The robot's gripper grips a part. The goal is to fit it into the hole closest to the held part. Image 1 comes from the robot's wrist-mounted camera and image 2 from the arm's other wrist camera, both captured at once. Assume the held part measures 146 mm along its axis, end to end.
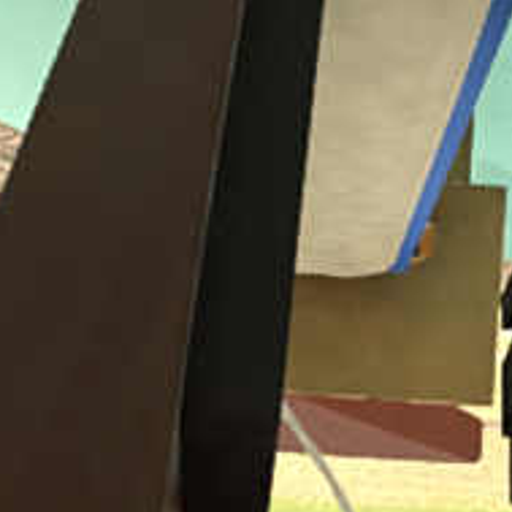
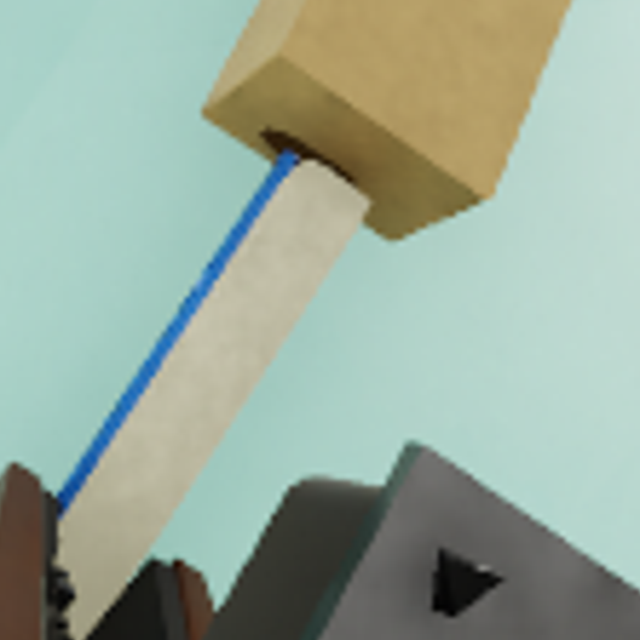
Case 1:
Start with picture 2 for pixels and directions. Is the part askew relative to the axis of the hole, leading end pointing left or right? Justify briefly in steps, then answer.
Leading end at [330, 174]
50 mm back along its center line: [106, 517]
If it were straight, that would be at [161, 538]
The difference has a component of 60.0 px left
At about 8.8 px/mm, that's 60.0 / 8.8 = 6.8 mm
Its rear end leans asin(6.8 / 50) = 8° that way, so its leading end points right
=> Right
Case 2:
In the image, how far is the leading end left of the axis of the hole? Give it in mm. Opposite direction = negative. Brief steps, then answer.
Leading end at [330, 174], hole at [310, 162]
Gap along the axis ≈ 1.3 mm
Pushed straight in, it lands at [334, 165]
Its miss has a component of 23.0 px right
Scale that way ≈ 8.05 px/mm
Offset = 23.0 / 8.05 = 2.9 mm
=> -2.9
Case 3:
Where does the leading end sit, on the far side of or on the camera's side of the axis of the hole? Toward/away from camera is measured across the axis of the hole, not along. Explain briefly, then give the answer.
Leading end at [330, 174], hole at [310, 162]
Gap along the axis ≈ 1.3 mm
Pushed straight in, it lands at [334, 165]
Its miss has a component of 7.3 px towards the camera
Scale that way ≈ 3.93 px/mm
Offset = 7.3 / 3.93 = 1.9 mm
=> Camera's side
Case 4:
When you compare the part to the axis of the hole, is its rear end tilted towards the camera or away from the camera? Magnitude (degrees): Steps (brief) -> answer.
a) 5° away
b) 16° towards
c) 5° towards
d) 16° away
If it were straight, the part would be seen about 61° from end-on
It's seen about 77° from end-on
Its rear end leans 77 - 61 = 16° away from the camera, so its leading end points towards the camera
=> d
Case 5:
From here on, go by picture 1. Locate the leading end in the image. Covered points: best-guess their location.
[338, 260]
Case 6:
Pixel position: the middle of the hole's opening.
[361, 235]
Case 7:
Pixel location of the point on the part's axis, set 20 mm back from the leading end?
[356, 188]
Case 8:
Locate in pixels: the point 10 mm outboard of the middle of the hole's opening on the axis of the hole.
[364, 233]
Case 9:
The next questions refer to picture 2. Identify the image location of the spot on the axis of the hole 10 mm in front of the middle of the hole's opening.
[280, 227]
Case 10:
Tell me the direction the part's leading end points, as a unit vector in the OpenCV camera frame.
[0.53, -0.84, 0.12]
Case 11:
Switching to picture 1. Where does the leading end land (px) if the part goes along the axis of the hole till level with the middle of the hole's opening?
[338, 260]
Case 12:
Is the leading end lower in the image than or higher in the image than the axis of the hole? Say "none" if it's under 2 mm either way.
Lower
